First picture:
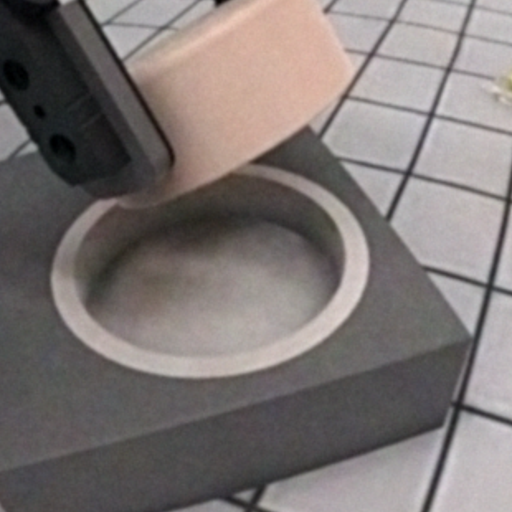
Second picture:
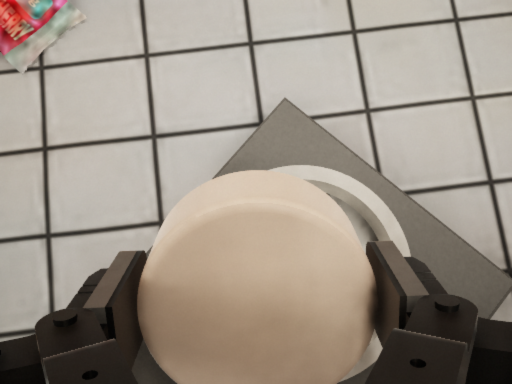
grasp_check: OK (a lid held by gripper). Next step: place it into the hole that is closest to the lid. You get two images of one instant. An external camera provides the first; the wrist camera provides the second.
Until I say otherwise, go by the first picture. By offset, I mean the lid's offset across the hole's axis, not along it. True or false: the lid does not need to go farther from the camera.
True

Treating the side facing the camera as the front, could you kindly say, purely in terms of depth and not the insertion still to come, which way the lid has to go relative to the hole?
Toward the front

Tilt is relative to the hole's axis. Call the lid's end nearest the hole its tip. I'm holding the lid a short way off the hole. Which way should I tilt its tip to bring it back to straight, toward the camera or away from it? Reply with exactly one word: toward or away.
away

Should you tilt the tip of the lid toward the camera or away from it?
away

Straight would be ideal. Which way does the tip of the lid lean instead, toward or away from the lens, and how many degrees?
Toward the lens, 19°

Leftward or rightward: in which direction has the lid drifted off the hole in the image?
Rightward

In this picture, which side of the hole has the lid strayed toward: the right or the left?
It has strayed toward the right.

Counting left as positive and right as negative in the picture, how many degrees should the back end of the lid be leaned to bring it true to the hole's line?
-25°

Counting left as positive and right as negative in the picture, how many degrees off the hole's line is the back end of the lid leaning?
25°

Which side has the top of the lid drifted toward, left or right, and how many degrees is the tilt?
Left, 25°
